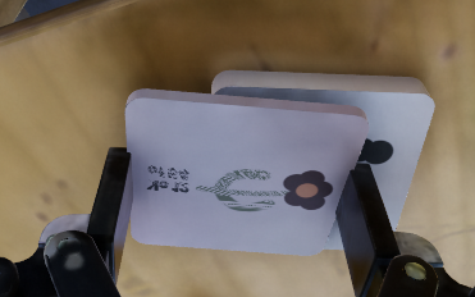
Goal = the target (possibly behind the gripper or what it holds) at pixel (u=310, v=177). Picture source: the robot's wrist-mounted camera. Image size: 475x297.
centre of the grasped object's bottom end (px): (236, 178)
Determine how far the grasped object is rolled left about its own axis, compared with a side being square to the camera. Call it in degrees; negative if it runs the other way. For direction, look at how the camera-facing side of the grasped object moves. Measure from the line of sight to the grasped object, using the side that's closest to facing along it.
-6
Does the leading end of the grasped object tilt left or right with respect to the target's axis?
right
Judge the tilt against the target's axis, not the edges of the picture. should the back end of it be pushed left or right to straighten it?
right
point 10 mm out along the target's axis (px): (315, 197)
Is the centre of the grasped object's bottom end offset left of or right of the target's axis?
left
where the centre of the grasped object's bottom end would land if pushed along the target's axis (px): (236, 164)
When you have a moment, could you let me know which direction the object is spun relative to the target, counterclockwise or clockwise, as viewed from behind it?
Clockwise
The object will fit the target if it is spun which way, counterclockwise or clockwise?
counterclockwise
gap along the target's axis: 7.6 mm
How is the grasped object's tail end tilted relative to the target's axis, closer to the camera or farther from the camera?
farther
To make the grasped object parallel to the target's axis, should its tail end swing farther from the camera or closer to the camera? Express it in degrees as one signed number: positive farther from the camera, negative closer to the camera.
-8
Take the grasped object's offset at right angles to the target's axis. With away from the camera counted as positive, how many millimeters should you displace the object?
9.8 mm
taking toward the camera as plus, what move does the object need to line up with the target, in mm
-9.8 mm
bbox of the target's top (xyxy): [203, 83, 443, 253]
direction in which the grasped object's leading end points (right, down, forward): [0.03, -0.68, 0.74]
